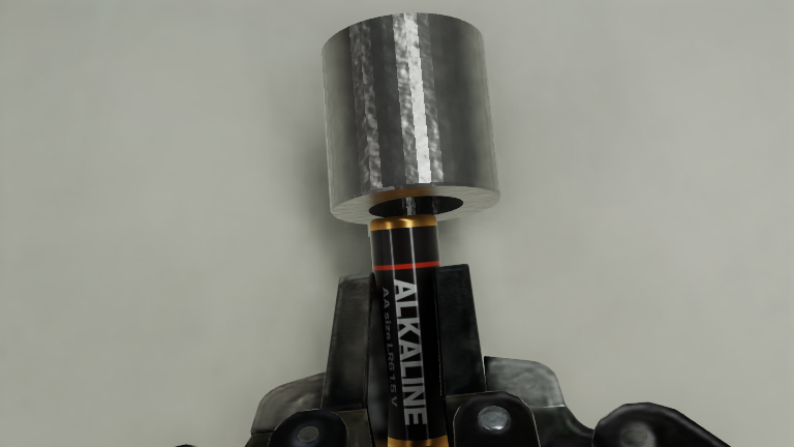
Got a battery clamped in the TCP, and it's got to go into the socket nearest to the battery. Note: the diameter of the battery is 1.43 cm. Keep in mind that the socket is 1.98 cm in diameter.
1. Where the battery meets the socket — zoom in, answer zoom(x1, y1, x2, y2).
zoom(150, 67, 530, 447)
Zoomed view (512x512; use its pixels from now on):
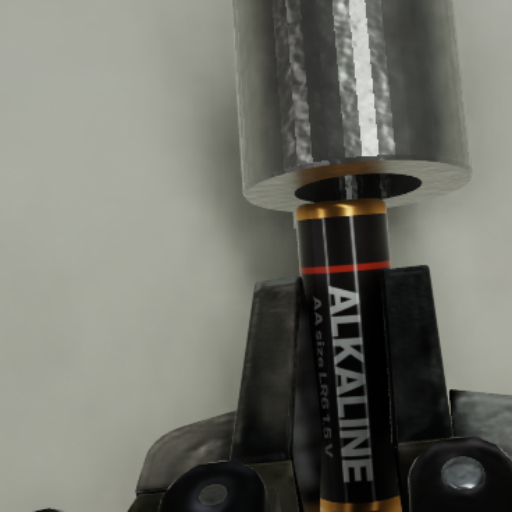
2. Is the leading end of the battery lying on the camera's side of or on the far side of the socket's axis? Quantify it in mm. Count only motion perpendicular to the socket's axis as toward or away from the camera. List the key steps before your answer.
Leading end at (340, 201), socket at (358, 189)
Gap along the axis ≈ 1.4 mm
Pushed straight in, it lands at (339, 193)
Its miss has a component of 2.3 px away from the camera
Scale that way ≈ 1.4 px/mm
Offset = 2.3 / 1.4 = 1.6 mm
Answer: 1.6 mm to the far side
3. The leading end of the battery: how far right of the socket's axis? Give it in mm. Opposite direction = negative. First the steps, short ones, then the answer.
Leading end at (340, 201), socket at (358, 189)
Gap along the axis ≈ 1.4 mm
Pushed straight in, it lands at (339, 193)
Its miss has a component of 18.9 px left
Scale that way ≈ 6.54 px/mm
Offset = 18.9 / 6.54 = 2.9 mm
Answer: -2.9
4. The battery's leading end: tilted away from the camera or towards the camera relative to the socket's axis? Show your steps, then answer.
If it were straight, the battery would be seen about 78° from end-on
It's seen about 88° from end-on
Its back end leans 88 - 78 = 10° away from the camera, so its leading end points towards the camera
Answer: Towards
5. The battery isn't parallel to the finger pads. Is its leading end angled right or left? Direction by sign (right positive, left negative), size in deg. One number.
3
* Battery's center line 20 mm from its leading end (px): (350, 332)
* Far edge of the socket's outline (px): (358, 202)
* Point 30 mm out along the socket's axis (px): (375, 389)
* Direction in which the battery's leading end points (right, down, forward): [-0.08, -1.00, 0.03]
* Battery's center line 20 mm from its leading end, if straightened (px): (351, 332)
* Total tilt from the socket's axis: 10 deg
